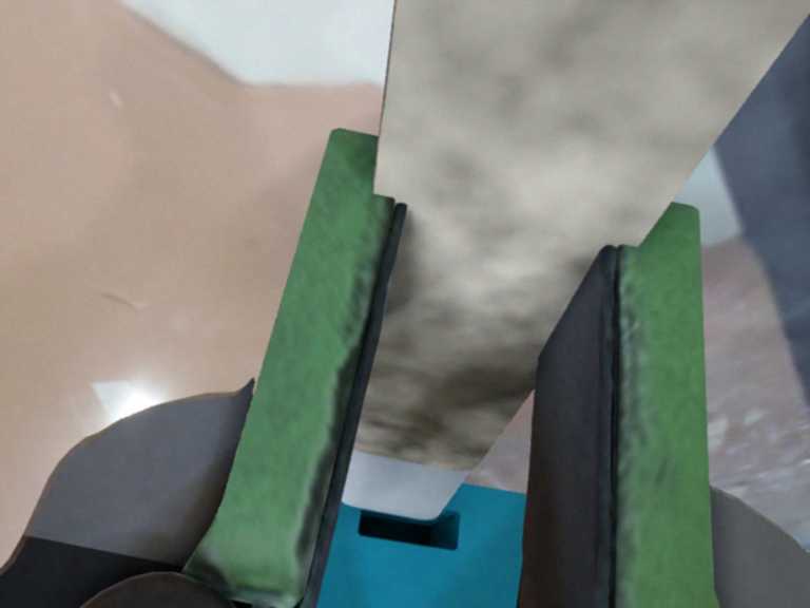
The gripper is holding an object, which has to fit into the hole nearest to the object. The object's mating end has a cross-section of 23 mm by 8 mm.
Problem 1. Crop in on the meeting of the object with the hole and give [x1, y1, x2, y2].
[240, 348, 500, 608]
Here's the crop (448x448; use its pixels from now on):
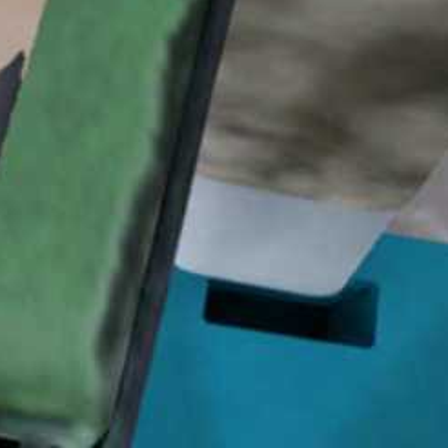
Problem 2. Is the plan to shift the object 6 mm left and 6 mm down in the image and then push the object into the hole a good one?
No. That move goes the wrong way. Swing the object's tail end 3° right and 6° down in the image, pivoting on its leading end. Turn it 2° counterclockwise, as seen from its tail end. Move the object 6 mm right and 6 mm down in the image. Then slide it straight in.
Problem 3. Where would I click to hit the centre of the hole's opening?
(292, 301)
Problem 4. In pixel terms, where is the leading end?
(256, 255)
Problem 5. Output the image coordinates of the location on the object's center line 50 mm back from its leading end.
(307, 123)
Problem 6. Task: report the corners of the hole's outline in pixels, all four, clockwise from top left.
(212, 254), (380, 282), (374, 350), (201, 322)
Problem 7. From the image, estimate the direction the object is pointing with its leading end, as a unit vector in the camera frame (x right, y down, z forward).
[-0.12, 0.51, 0.85]
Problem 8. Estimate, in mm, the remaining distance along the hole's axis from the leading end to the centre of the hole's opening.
Hard to tell from nearly end-on: about 0 to 6 mm. A look from the side would settle it.
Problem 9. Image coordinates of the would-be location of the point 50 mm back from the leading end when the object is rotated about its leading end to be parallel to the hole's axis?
(334, 178)
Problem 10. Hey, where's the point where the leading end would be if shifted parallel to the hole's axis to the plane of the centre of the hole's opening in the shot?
(252, 259)
